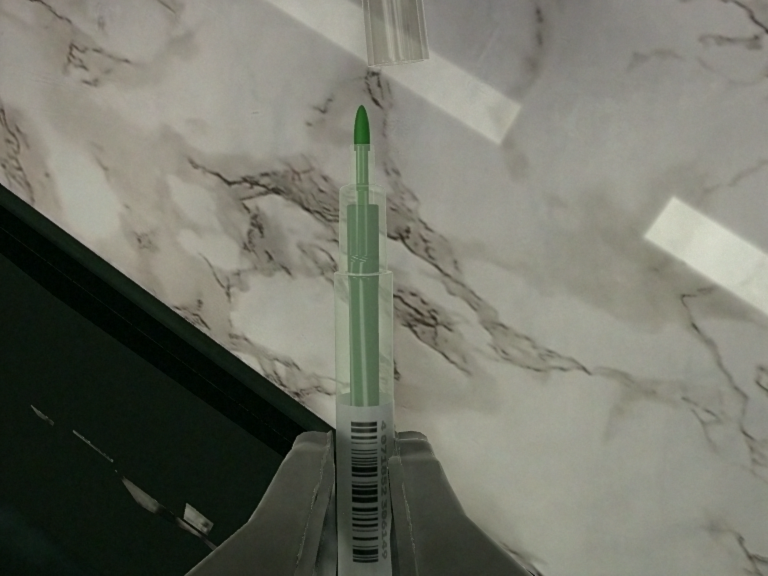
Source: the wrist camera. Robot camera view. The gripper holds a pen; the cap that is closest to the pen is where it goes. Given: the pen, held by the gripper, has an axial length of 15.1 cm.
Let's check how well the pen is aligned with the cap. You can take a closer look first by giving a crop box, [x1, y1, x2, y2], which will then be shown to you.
[230, 40, 460, 270]
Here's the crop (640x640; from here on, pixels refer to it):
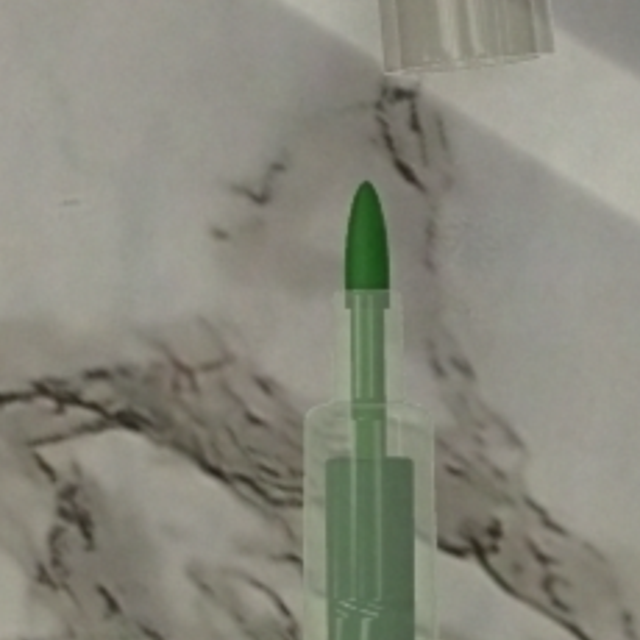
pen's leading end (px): [366, 180]
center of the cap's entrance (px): [469, 64]
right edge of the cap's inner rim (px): [539, 55]
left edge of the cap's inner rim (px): [399, 72]
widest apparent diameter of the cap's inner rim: 140 px
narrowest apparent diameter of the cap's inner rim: 8 px
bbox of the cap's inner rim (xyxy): [400, 55, 539, 73]
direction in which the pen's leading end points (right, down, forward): [-0.01, -0.99, -0.14]
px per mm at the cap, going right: 16.5
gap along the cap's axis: 6 mm
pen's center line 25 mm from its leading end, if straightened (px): [416, 607]
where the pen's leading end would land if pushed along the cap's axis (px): [353, 69]
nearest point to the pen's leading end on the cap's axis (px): [481, 168]

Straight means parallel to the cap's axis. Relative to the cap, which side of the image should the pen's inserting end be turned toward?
Left

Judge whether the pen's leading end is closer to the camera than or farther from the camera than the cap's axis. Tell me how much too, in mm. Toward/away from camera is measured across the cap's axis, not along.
Can't tell exactly from this view: probably between 12 mm closer and 0 mm. A closer look or another angle would help.

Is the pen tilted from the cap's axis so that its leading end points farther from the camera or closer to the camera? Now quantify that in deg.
farther, 3 degrees
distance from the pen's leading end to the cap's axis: 11 mm
